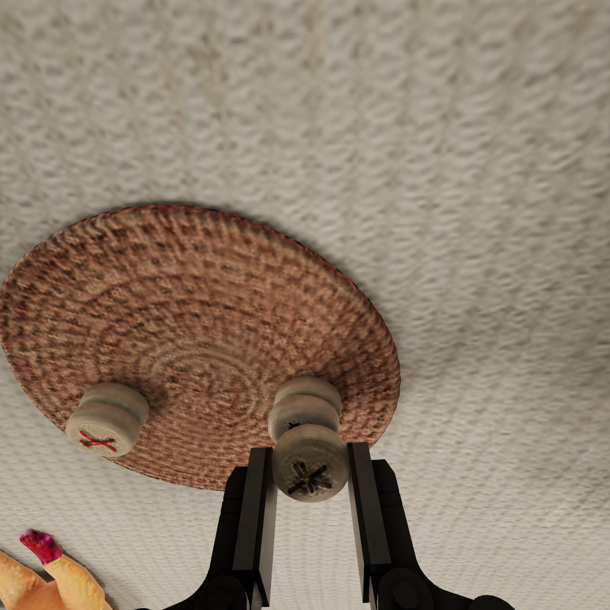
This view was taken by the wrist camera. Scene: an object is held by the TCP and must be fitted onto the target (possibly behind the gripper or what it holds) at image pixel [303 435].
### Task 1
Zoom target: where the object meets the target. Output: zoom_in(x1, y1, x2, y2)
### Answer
zoom_in(200, 350, 380, 530)
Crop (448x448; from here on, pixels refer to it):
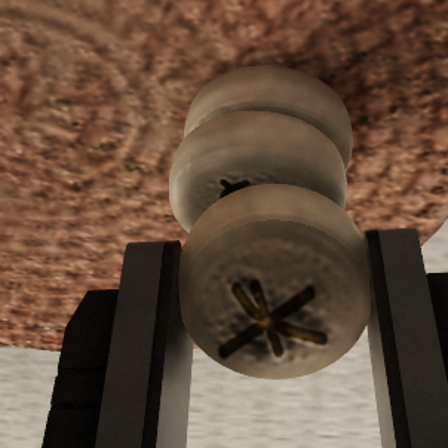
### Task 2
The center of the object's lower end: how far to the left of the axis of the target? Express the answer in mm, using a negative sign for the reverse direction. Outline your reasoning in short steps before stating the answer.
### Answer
Leading end at (274, 259), target at (256, 212)
Gap along the axis ≈ 7.1 mm
Pushed straight on, it lands at (276, 215)
Its miss has a component of 20.6 px to the right
Scale that way ≈ 6.88 px/mm
Offset = 20.6 / 6.88 = 3.0 mm
Answer: -3.0
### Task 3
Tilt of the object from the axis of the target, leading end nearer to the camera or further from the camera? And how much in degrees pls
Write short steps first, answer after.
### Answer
If it were straight, the object would be seen about 59° from end-on
It's seen about 37° from end-on
Its tail end leans 59 - 37 = 22° nearer to the camera, so its leading end points further from the camera
Answer: further, 22°
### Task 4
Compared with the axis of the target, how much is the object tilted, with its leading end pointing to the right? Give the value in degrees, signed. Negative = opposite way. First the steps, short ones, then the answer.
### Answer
Leading end at (274, 259)
10 mm back along its center line: (274, 310)
If it were straight, that would be at (272, 330)
The difference has a component of 1.7 px to the right
At about 7.72 px/mm, that's 1.7 / 7.72 = 0.2 mm
Its tail end leans asin(0.2 / 10) = 1° that way, so its leading end points to the left
Answer: -1
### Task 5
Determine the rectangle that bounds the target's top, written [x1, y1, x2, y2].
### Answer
[169, 158, 342, 262]
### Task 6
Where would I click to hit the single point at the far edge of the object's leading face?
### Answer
(271, 337)
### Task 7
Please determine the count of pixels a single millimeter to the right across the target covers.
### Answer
6.9
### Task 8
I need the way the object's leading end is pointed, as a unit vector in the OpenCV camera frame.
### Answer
[0.01, -0.26, 0.97]
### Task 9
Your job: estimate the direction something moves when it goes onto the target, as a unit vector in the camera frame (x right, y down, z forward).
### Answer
[0.05, -0.59, 0.80]
